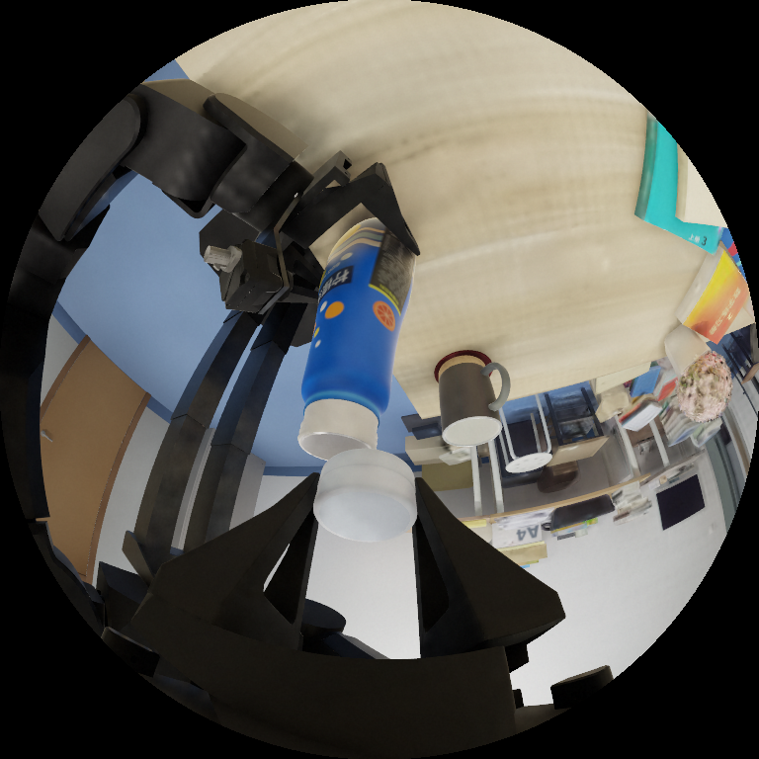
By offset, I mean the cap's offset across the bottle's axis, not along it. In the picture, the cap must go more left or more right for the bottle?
More left
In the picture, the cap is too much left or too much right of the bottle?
Too much right
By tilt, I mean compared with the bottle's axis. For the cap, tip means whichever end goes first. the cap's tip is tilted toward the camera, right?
no
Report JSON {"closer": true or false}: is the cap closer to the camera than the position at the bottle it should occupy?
{"closer": false}
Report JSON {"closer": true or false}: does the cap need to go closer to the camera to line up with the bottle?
{"closer": true}
